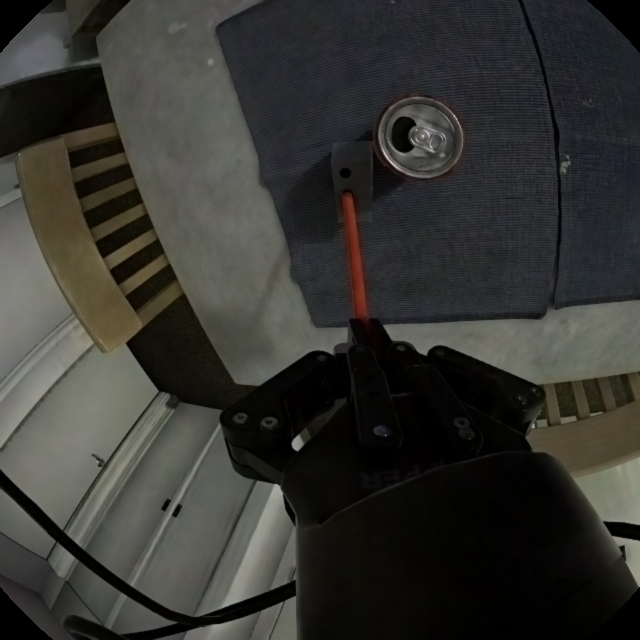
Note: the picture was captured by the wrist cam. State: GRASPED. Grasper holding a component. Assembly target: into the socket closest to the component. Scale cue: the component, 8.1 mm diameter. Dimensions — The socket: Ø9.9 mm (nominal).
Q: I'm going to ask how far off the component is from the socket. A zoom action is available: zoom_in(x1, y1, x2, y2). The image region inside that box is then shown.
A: zoom_in(290, 160, 390, 260)
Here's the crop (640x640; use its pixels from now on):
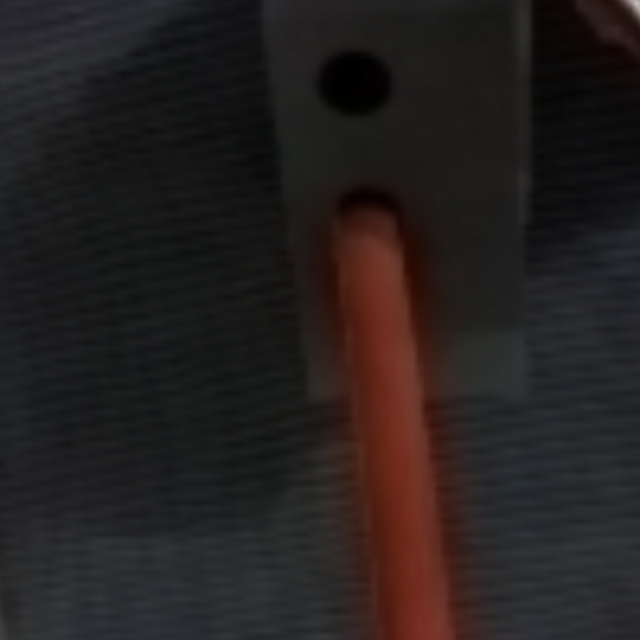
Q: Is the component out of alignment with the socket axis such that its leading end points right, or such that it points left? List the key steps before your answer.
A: Leading end at (364, 223)
50 mm back along its center line: (402, 519)
If it were straight, that would be at (358, 473)
The difference has a component of 45.2 px right
At about 8.84 px/mm, that's 45.2 / 8.84 = 5.1 mm
Its tail end leans asin(5.1 / 50) = 6° that way, so its leading end points left
Final answer: left
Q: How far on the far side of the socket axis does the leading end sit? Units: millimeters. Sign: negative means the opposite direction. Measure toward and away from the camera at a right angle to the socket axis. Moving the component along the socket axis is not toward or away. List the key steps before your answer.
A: Leading end at (364, 223), socket at (367, 217)
Gap along the axis ≈ 7.9 mm
Pushed straight in, it lands at (365, 191)
Its miss has a component of 26.6 px closer to the camera
Scale that way ≈ 6.0 px/mm
Offset = 26.6 / 6.0 = 4.4 mm
Final answer: -4.4
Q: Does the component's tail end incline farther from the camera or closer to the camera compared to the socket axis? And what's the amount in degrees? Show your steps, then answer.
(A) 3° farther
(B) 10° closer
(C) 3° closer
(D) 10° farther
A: If it were straight, the component would be seen about 34° from end-on
It's seen about 44° from end-on
Its tail end leans 44 - 34 = 10° farther from the camera, so its leading end points closer to the camera
Final answer: D
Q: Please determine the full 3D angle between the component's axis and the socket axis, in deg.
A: 11
